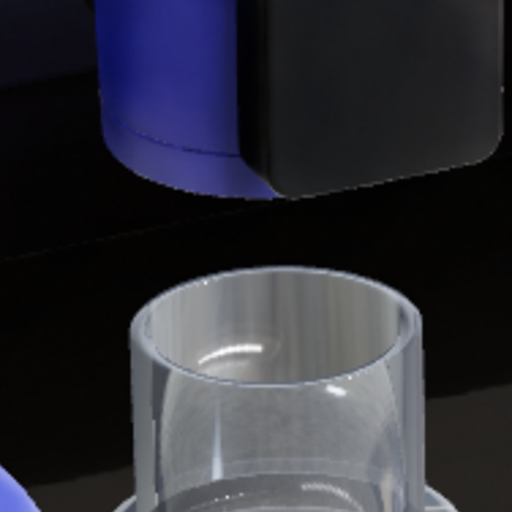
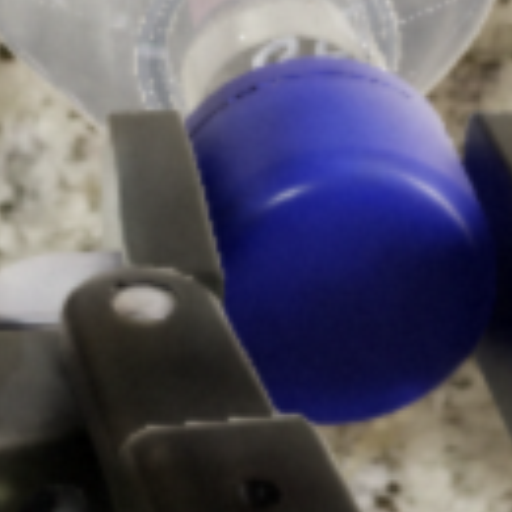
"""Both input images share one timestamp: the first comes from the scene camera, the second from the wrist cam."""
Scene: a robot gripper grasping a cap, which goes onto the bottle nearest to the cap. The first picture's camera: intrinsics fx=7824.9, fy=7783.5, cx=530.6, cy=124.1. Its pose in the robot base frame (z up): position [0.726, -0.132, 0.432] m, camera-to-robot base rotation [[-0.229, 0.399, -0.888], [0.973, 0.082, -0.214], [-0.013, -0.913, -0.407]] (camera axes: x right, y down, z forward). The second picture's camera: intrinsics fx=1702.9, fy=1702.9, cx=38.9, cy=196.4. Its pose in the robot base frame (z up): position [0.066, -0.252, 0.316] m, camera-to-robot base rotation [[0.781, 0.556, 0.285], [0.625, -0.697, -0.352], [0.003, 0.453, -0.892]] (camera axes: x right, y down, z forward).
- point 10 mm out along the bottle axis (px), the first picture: (272, 223)
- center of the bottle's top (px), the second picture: (289, 126)
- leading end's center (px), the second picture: (305, 190)
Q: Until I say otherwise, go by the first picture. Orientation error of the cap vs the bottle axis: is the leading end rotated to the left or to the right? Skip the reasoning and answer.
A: right
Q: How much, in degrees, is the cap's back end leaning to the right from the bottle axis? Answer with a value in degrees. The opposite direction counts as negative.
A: -2
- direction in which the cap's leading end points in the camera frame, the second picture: [-0.01, -0.49, 0.87]
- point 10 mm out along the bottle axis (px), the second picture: (302, 165)
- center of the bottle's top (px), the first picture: (275, 328)
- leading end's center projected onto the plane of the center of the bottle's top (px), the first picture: (286, 320)
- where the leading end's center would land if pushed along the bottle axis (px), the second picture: (281, 114)
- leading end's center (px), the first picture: (281, 121)
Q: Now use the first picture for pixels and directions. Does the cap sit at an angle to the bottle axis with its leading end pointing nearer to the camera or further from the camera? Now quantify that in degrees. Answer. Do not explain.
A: 2° further
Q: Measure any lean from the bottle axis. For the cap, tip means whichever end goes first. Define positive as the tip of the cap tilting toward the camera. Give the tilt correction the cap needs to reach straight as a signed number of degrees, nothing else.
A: 2
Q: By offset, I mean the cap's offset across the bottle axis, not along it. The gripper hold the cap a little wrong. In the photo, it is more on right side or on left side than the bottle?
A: Right side
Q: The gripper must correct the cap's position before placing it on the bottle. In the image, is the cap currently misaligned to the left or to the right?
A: To the right
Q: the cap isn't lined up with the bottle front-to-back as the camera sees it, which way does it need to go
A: forward, toward the camera
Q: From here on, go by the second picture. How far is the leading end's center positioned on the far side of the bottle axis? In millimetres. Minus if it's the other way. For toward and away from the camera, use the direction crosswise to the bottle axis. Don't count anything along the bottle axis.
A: -1.7
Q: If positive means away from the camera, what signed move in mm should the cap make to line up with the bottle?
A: +1.7 mm
